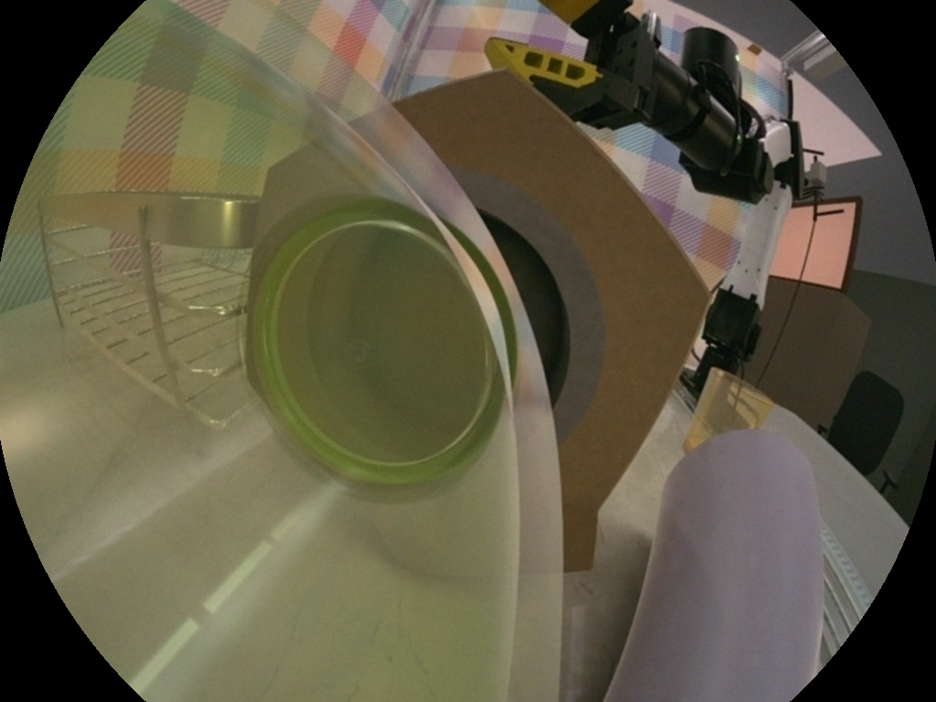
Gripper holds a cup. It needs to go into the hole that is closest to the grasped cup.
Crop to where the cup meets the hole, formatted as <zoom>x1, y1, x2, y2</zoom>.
<zoom>220, 100, 710, 590</zoom>
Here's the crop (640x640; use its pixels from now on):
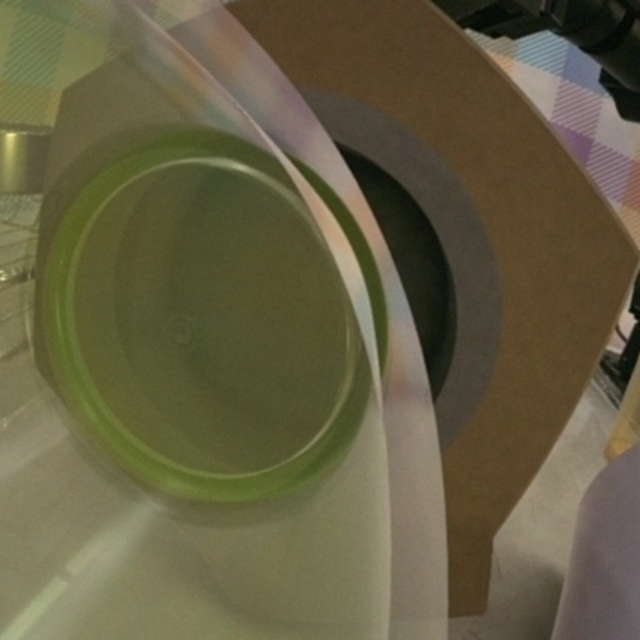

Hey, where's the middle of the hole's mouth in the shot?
(262,322)

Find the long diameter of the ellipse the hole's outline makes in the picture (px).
360 px

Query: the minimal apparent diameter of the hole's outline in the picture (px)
332 px

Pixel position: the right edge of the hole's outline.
(456,335)

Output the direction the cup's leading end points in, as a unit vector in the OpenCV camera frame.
[0.21, -0.23, 0.95]

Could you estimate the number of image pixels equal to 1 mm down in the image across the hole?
5.5

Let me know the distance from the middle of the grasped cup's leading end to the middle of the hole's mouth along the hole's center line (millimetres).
12.4 mm

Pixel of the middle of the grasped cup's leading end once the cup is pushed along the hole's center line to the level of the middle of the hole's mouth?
(227,306)

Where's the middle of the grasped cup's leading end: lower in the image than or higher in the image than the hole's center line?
Higher

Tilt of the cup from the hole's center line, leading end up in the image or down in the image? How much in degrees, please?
Down, 4 deg
